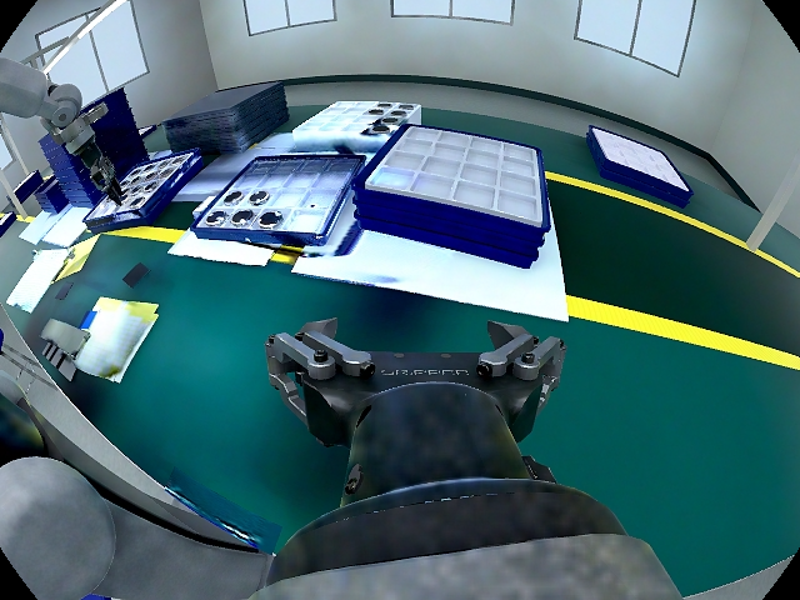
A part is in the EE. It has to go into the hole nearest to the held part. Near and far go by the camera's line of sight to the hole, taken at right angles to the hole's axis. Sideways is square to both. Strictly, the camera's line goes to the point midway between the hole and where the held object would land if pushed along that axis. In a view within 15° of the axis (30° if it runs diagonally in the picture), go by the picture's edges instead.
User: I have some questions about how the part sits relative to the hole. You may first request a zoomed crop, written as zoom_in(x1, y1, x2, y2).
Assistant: zoom_in(60, 140, 190, 270)
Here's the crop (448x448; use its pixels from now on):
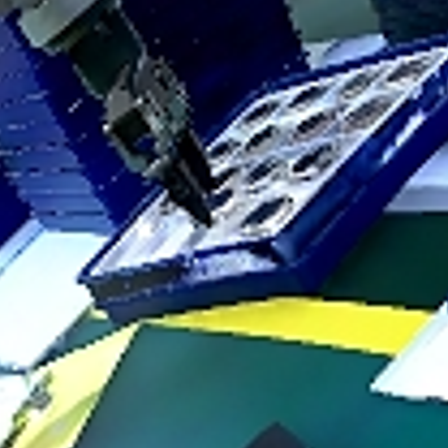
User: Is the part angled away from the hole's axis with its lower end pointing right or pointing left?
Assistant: Left
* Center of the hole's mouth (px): (217, 224)
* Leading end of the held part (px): (218, 215)
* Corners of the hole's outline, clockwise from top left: (217, 205), (262, 195), (216, 245), (173, 254)
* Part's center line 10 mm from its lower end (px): (213, 203)
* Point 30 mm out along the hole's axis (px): (199, 192)
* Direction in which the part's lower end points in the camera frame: [-0.14, 0.66, 0.74]
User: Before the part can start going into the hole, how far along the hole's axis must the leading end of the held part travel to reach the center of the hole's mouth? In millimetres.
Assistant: Can't tell exactly from this far: probably 0 to 17 mm. A closer look would help.
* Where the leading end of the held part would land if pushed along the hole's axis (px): (219, 218)
